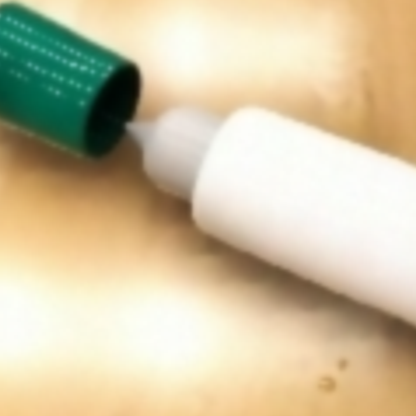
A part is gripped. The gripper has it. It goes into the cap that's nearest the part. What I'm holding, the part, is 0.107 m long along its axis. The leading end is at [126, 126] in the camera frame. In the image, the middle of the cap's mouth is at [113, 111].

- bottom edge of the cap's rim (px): [92, 156]
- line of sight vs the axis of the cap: 65°
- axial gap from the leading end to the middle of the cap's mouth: 2.1 mm
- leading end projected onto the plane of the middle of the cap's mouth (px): [114, 120]

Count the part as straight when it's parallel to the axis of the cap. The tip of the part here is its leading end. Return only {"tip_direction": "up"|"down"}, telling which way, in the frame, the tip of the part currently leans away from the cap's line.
{"tip_direction": "down"}

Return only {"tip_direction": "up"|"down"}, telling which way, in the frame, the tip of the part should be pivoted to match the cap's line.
{"tip_direction": "up"}

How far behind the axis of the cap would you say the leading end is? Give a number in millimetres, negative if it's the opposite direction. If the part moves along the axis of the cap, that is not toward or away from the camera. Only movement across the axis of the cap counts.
1.4

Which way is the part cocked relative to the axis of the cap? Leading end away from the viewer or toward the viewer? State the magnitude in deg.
away, 2°

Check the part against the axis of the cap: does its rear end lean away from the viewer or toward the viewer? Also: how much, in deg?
toward, 2°
